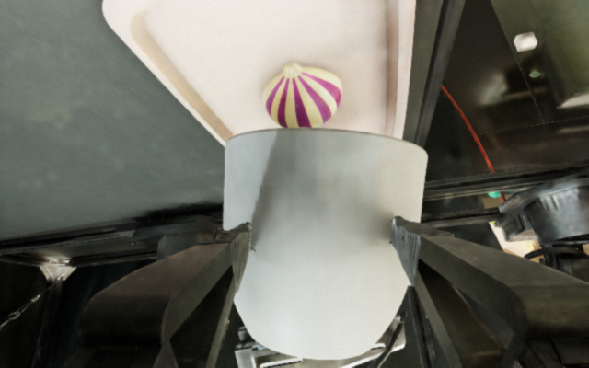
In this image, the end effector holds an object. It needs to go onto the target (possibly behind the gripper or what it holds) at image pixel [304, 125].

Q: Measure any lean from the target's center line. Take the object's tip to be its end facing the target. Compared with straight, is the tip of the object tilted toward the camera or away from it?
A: The tip is tilted 16° toward the camera.
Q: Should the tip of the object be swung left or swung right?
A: It should be swung left.
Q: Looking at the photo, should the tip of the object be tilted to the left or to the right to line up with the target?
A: To the left.
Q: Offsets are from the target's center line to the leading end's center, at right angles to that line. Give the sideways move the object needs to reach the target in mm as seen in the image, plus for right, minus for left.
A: -11 mm
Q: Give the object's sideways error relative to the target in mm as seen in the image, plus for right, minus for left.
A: +11 mm
